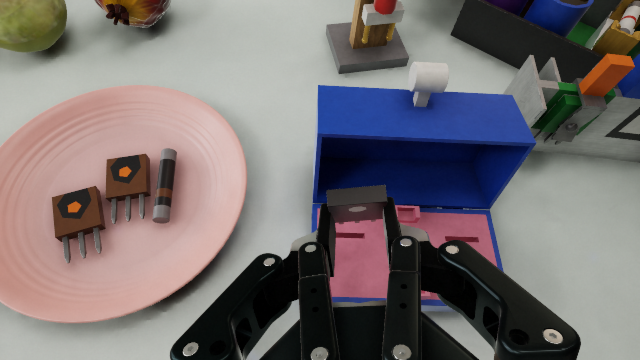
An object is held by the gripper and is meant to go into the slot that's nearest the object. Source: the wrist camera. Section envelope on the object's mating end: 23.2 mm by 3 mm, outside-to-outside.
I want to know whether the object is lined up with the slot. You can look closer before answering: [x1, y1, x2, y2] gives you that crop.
[270, 130, 410, 270]
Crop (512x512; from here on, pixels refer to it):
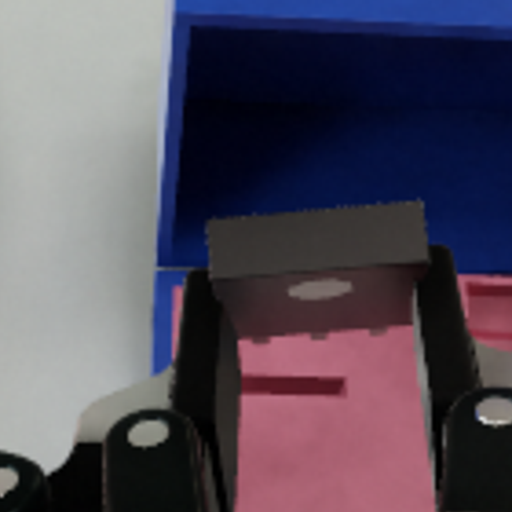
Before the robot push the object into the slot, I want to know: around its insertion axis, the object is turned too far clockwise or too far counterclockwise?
Too far counterclockwise
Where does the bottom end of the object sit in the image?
[318, 337]
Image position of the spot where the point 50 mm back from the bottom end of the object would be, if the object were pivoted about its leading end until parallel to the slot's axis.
[368, 199]
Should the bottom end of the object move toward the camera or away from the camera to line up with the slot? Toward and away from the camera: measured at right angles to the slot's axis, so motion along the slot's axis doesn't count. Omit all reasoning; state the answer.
away
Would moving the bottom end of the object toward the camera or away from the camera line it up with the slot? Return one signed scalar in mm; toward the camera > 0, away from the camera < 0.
-3.4
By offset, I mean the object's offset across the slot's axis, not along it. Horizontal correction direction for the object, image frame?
left
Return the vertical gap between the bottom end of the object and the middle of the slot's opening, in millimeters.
34.5 mm
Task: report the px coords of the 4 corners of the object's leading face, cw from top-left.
[256, 337], [380, 326], [381, 337], [256, 347]
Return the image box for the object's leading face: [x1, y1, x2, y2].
[256, 326, 381, 347]
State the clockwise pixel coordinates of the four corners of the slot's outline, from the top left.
[220, 373], [345, 377], [346, 397], [220, 393]
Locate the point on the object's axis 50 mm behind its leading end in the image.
[316, 248]
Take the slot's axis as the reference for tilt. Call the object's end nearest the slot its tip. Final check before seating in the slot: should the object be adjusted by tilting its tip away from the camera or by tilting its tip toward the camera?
It should be adjusted by tilting its tip 11° toward the camera.
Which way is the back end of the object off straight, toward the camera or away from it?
Toward the camera, by 11°.
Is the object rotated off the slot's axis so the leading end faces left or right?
right
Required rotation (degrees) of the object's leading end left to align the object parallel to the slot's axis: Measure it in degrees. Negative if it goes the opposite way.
+5
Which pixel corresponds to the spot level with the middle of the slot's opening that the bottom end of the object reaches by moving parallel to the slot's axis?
[293, 406]
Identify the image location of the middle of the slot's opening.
[283, 385]
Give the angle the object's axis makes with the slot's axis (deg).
12°
